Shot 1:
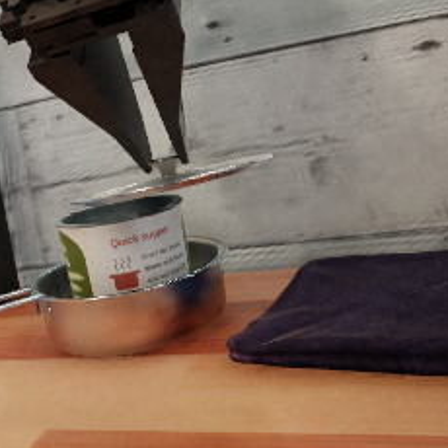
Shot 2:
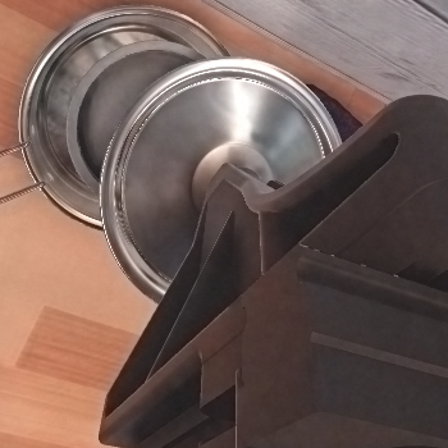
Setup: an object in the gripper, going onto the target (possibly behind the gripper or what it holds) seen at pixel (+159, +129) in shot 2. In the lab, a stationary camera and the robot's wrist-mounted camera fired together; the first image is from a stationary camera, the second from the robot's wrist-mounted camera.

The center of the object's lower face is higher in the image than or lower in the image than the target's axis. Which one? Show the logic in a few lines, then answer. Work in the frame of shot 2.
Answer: Leading end at (230, 184), target at (159, 129)
Gap along the axis ≈ 8.6 mm
Pushed straight on, it lands at (222, 179)
Its miss has a component of 53.2 px toward the bottom of the picture
Scale that way ≈ 2.58 px/mm
Offset = 53.2 / 2.58 = 20.6 mm
Answer: Lower

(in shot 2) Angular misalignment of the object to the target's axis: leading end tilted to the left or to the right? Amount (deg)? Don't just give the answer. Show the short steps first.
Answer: Leading end at (230, 184)
10 mm back along its center line: (239, 189)
If it were straight, that would be at (240, 192)
The difference has a component of 1.0 px to the left
At about 2.65 px/mm, that's 1.0 / 2.65 = 0.4 mm
Its back end leans asin(0.4 / 10) = 2° that way, so its leading end points to the right
Answer: Right, 2 deg

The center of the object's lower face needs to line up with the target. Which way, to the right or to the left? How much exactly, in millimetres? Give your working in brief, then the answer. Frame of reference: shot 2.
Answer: Leading end at (230, 184), target at (159, 129)
Gap along the axis ≈ 8.6 mm
Pushed straight on, it lands at (222, 179)
Its miss has a component of 62.7 px to the right
Scale that way ≈ 2.52 px/mm
Offset = 62.7 / 2.52 = 24.9 mm
Answer: Left, 24.9 mm

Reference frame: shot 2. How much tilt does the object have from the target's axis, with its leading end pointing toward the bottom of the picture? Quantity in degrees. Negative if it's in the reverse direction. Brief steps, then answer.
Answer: Leading end at (230, 184)
10 mm back along its center line: (239, 189)
If it were straight, that would be at (240, 192)
The difference has a component of 2.5 px toward the top of the picture
At about 2.79 px/mm, that's 2.5 / 2.79 = 0.9 mm
Its back end leans asin(0.9 / 10) = 5° that way, so its leading end points toward the bottom of the picture
Answer: 5

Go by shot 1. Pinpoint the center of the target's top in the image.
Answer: (120, 208)

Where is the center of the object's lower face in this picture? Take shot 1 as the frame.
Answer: (172, 185)

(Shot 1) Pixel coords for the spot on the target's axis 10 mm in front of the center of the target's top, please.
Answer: (116, 188)

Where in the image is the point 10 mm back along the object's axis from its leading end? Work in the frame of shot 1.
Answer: (166, 164)

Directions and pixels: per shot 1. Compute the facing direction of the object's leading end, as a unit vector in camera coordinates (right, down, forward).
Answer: [0.24, 0.97, -0.10]

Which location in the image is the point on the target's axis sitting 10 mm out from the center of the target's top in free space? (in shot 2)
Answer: (165, 134)

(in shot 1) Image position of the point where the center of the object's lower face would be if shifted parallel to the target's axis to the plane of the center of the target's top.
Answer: (175, 204)

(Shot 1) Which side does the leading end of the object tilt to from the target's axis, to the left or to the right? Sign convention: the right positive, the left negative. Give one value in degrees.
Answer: 3

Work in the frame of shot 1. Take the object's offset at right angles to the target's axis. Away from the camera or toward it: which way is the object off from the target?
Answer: toward
